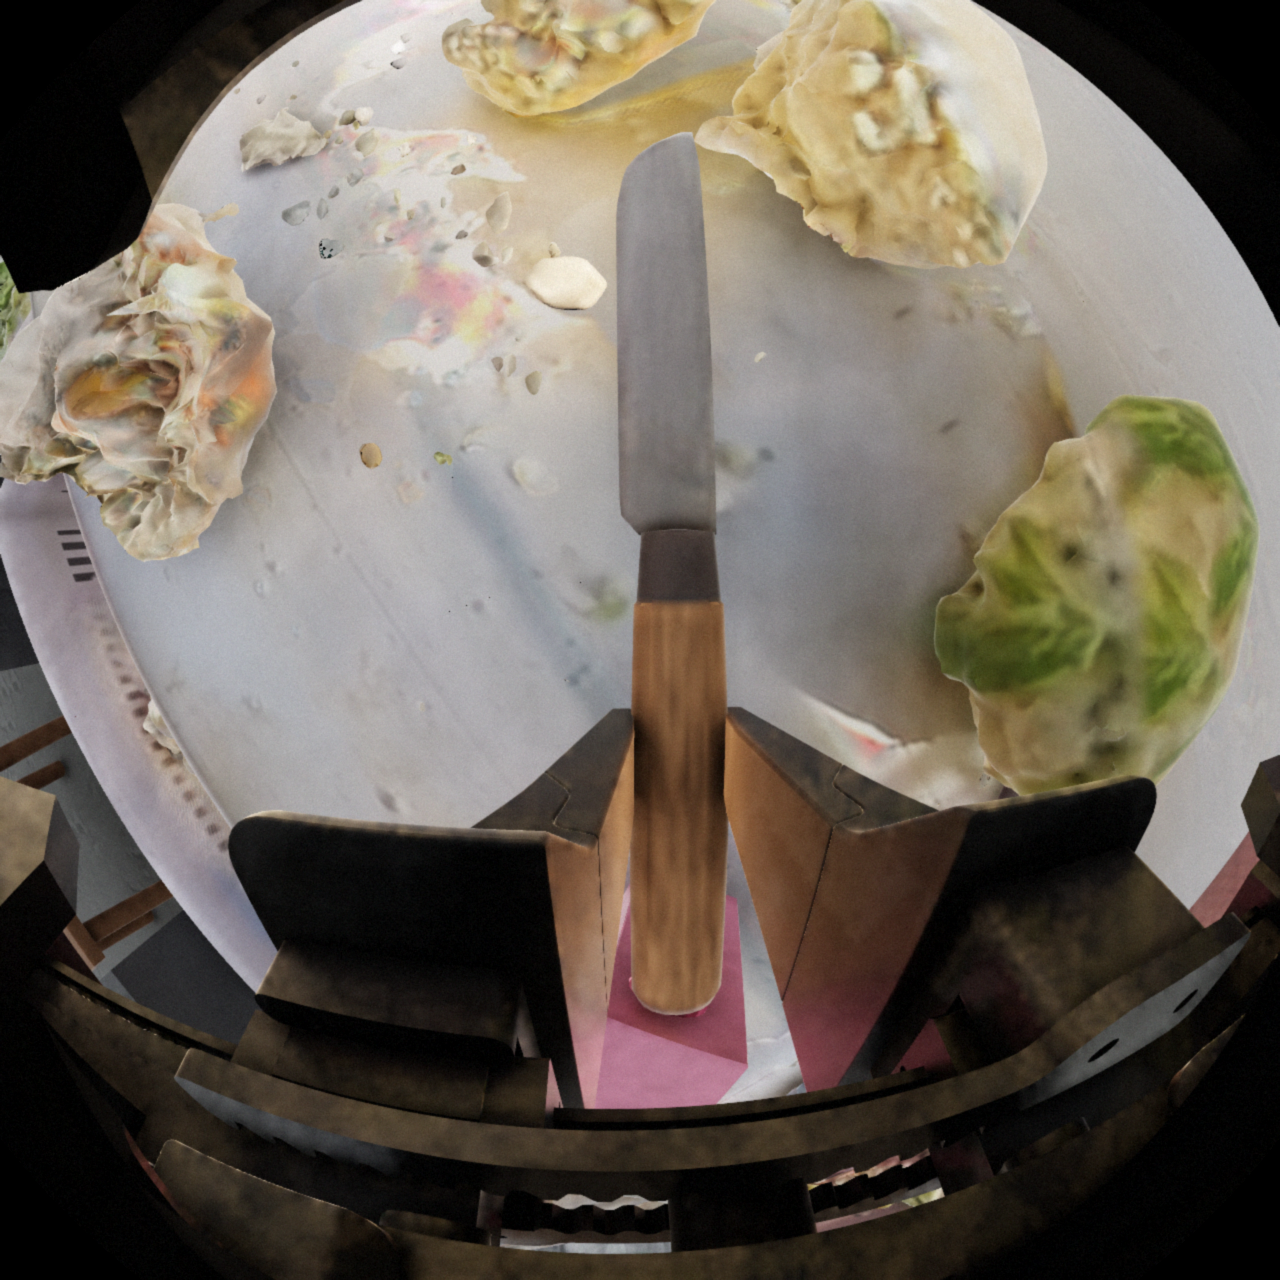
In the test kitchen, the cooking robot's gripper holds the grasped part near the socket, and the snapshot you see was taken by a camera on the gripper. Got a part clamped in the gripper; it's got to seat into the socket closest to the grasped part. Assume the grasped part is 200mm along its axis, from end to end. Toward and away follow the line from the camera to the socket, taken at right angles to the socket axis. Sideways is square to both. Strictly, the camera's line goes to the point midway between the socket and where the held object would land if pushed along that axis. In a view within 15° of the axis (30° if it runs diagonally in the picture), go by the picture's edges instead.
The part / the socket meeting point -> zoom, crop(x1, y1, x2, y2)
crop(620, 780, 1000, 1160)
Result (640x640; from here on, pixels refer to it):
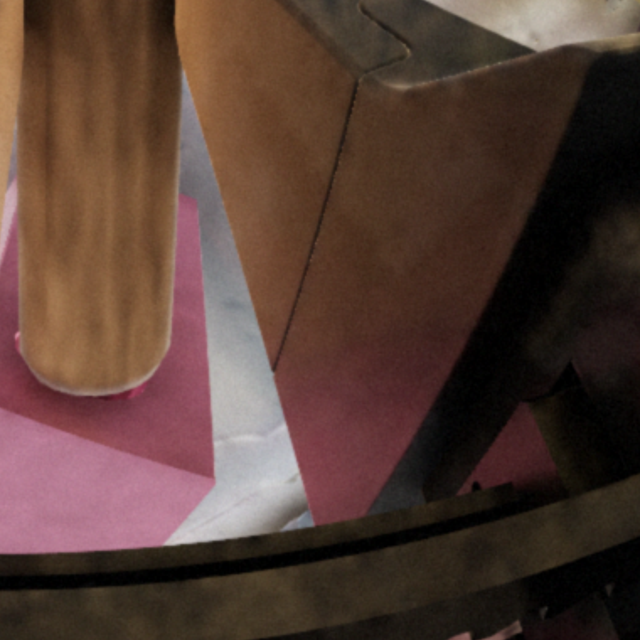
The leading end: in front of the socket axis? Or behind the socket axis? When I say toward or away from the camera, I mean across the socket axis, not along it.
In front
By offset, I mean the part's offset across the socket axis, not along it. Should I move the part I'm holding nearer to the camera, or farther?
I should move it farther.
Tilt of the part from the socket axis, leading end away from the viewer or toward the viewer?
Away
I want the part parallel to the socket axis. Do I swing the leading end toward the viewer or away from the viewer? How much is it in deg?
Toward, 13 degrees
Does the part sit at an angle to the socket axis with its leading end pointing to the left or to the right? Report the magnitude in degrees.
Right, 21 degrees
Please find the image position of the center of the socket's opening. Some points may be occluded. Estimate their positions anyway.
[82, 360]
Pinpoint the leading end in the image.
[94, 368]
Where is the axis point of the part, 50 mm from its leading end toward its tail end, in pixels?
[97, 80]
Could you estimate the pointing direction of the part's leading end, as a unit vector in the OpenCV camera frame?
[0.02, 0.99, 0.15]
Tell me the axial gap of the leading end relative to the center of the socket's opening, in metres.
0.0047 m
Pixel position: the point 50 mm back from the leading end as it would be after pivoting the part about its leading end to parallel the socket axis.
[259, 94]
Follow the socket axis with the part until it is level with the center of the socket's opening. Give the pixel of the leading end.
[80, 388]
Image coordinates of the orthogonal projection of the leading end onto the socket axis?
[95, 340]
